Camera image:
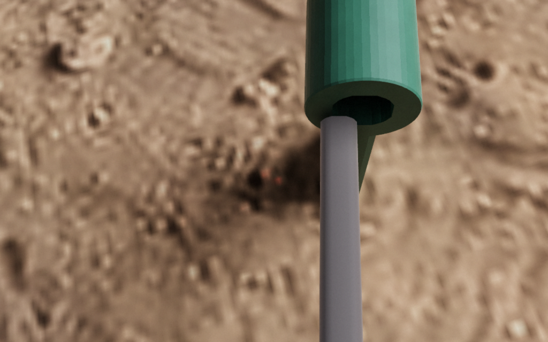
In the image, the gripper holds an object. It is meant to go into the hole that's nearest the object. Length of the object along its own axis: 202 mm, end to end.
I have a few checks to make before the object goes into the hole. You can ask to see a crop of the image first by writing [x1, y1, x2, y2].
[250, 20, 460, 230]
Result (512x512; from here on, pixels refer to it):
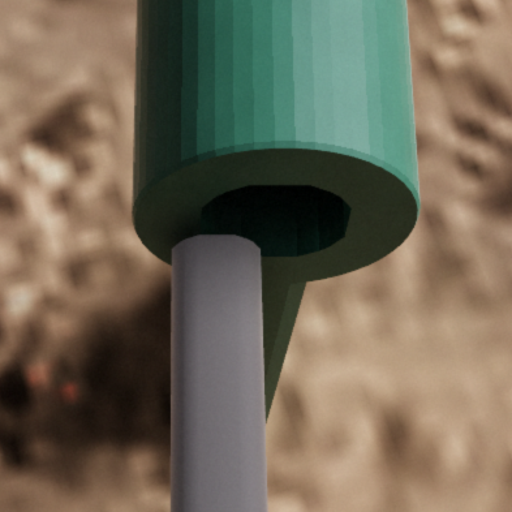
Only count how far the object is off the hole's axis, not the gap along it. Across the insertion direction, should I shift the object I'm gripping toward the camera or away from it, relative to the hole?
I should shift it toward the camera.
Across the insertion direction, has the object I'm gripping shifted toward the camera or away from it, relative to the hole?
It has shifted away from the camera.
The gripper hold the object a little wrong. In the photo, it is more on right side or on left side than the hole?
Left side
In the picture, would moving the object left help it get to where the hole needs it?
No
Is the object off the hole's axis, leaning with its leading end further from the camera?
Yes
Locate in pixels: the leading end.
[215, 258]
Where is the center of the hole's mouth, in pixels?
[274, 222]
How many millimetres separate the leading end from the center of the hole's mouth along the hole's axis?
1.4 mm
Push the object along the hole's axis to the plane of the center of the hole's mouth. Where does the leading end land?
[215, 246]
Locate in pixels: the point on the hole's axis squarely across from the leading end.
[274, 234]
